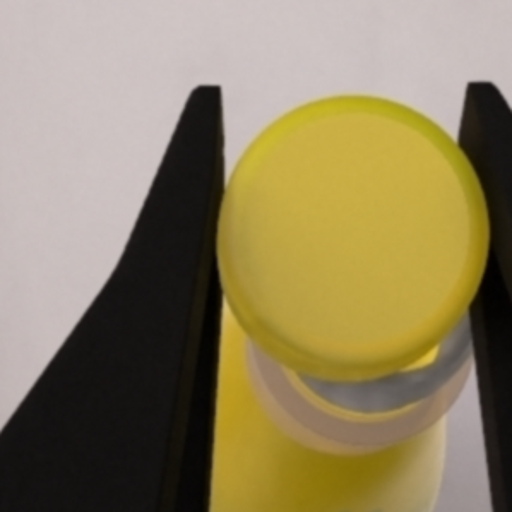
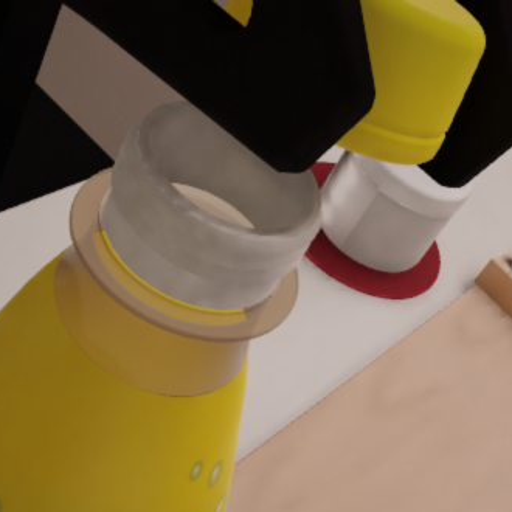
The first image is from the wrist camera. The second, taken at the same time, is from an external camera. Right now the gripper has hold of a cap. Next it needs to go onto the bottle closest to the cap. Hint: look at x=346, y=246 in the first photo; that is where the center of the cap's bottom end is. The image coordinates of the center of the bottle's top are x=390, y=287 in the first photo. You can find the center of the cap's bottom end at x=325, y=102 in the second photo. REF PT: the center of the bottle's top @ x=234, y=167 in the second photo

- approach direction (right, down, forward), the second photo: [-0.53, 0.59, 0.60]
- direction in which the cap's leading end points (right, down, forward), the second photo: [-0.48, 0.78, 0.41]
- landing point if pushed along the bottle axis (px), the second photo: x=286, y=168

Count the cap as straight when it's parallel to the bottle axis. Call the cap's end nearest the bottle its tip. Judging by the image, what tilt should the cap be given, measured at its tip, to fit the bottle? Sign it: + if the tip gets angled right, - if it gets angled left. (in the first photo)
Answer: -8°

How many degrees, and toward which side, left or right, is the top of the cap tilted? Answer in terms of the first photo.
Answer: 8 degrees, left
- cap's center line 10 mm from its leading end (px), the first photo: x=351, y=235

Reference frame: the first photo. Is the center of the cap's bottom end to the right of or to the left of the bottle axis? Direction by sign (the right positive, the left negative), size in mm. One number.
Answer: -8.4

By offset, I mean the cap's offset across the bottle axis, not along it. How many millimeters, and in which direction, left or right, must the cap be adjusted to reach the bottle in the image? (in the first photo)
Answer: 8.4 mm, right
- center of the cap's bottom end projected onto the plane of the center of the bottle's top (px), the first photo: x=327, y=279

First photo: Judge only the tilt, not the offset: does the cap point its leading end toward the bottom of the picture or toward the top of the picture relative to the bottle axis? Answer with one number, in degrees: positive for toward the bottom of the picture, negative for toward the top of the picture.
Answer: -14

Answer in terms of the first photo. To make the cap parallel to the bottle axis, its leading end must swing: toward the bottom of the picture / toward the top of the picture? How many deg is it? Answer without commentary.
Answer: 14° down
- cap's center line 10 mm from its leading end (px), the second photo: x=358, y=32
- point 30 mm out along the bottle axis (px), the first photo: x=453, y=197
